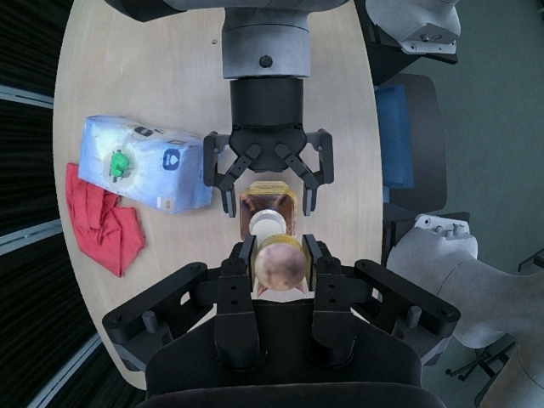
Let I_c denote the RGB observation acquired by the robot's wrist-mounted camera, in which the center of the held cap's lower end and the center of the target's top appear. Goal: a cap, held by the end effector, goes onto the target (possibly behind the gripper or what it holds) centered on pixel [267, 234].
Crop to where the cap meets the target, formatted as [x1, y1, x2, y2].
[220, 200, 320, 300]
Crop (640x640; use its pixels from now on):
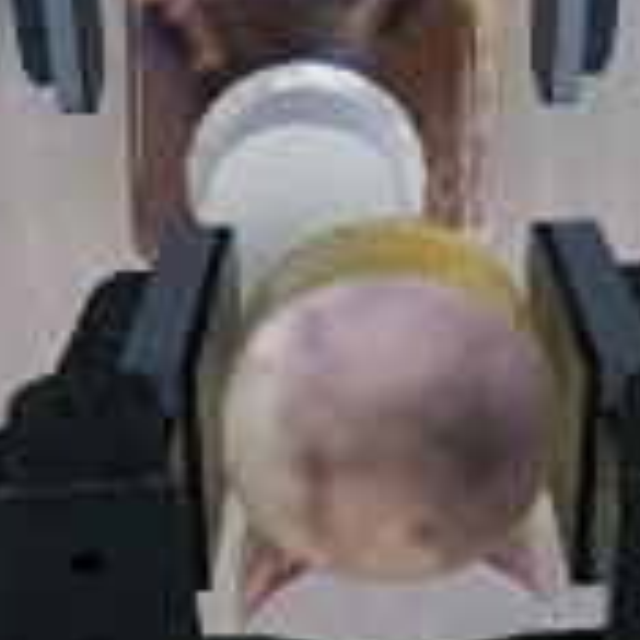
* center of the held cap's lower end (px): (385, 366)
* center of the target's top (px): (303, 223)
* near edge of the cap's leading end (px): (381, 218)
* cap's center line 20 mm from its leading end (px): (389, 426)
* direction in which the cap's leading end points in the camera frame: [0.02, -0.06, 1.00]
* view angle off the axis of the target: 17°
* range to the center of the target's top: 18.2 cm
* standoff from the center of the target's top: 27 mm
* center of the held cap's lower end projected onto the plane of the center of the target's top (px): (376, 283)
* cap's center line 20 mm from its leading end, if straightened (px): (393, 446)
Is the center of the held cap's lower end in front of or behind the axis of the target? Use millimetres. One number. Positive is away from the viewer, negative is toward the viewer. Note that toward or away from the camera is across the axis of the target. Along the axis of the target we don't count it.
8
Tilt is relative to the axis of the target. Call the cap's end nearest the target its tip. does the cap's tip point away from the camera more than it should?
yes
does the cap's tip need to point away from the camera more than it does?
no
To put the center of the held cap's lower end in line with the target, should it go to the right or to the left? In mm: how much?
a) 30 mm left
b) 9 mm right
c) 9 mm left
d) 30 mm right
c
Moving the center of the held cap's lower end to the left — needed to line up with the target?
yes
